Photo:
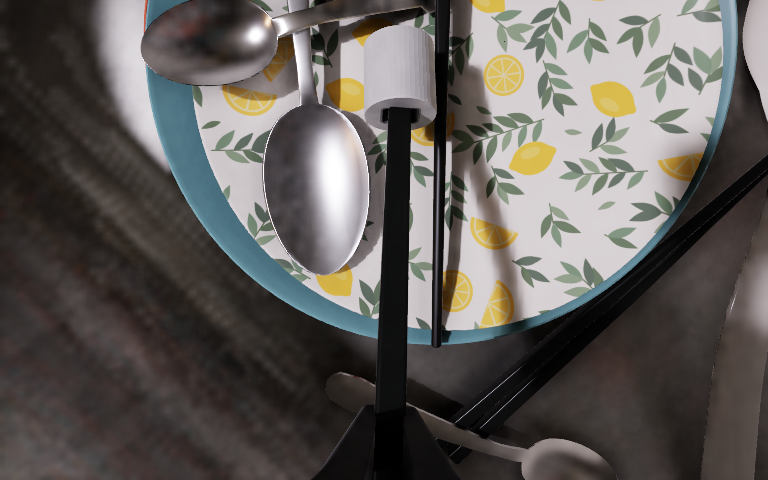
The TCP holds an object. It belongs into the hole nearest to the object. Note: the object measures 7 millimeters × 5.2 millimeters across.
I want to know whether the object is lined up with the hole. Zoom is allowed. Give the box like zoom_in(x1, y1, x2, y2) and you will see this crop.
zoom_in(350, 80, 470, 200)
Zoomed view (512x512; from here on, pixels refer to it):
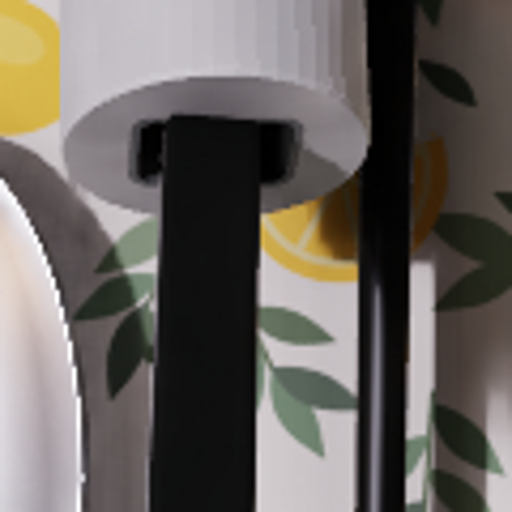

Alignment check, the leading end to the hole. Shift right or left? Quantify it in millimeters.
0.2 mm right

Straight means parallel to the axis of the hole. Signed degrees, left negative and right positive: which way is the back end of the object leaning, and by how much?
-3°

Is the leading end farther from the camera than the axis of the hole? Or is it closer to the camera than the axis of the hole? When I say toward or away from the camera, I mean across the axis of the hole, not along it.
closer

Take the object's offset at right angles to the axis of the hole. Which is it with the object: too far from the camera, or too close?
Too close to the camera, 4.2 mm.

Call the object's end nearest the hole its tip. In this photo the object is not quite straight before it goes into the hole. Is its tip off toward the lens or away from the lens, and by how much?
Away from the lens, 14°

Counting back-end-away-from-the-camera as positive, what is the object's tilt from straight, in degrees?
-14 degrees
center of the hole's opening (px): (214, 153)
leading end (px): (211, 135)
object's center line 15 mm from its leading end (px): (206, 303)
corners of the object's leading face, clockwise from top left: (166, 106), (263, 114), (254, 163), (160, 155)
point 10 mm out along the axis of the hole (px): (217, 278)
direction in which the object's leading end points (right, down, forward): [0.04, -0.90, 0.43]
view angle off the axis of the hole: 63 deg

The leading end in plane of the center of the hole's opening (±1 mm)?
yes
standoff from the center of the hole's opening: 0.7 mm
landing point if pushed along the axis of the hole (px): (211, 126)
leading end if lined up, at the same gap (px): (214, 162)
